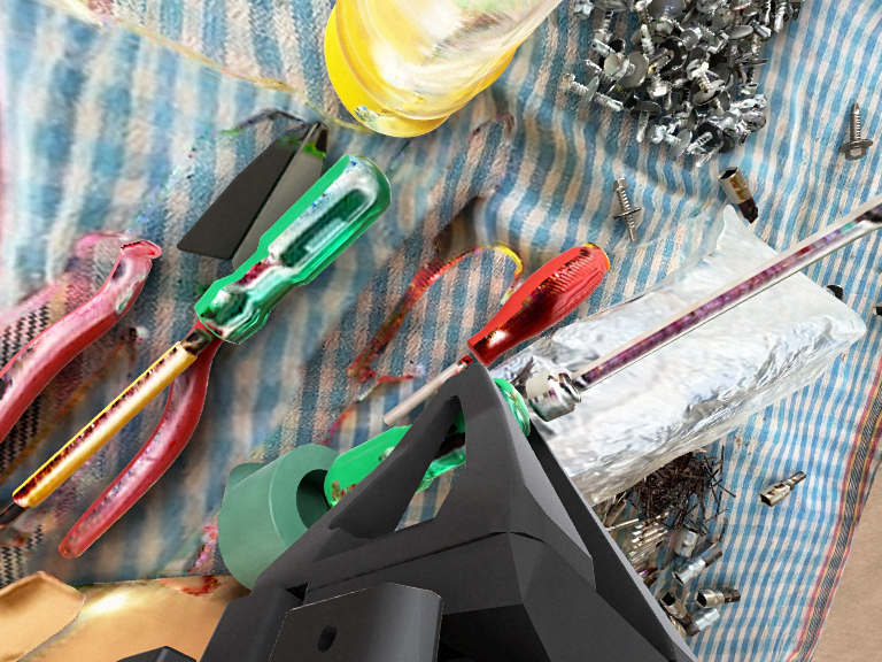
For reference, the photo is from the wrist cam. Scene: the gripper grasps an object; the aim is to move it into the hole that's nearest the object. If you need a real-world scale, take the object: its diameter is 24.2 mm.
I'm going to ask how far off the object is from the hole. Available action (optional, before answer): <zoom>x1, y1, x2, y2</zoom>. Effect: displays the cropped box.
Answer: <zoom>270, 300, 520, 550</zoom>
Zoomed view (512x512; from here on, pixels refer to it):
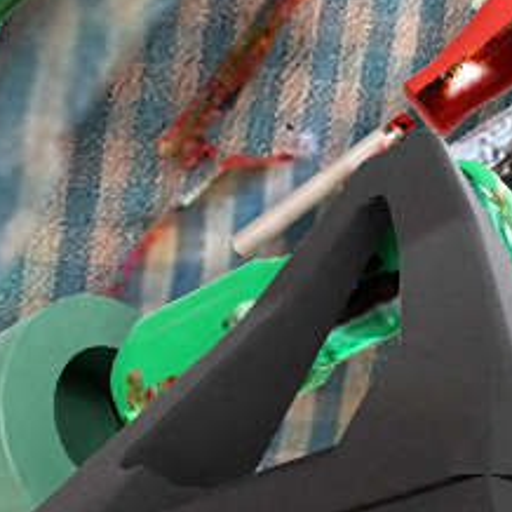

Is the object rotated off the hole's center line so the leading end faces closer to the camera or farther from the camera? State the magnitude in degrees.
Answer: Farther, 1°

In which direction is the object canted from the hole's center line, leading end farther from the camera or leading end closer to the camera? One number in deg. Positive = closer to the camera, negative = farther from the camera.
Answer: -1

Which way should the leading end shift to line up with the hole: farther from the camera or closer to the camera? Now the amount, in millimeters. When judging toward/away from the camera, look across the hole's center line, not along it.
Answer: Closer, 5.6 mm

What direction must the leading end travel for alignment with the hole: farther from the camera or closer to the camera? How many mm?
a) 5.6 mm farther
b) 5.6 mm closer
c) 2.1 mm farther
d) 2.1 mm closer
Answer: b

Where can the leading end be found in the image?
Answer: [148, 392]

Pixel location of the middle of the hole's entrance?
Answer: [112, 414]

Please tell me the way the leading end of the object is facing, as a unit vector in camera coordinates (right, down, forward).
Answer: [-0.75, 0.50, 0.43]

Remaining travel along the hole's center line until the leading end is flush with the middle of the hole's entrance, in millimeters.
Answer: 4.2 mm

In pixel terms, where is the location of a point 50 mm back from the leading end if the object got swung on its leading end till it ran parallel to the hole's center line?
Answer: [360, 283]

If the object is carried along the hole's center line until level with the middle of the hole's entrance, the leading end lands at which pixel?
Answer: [132, 401]
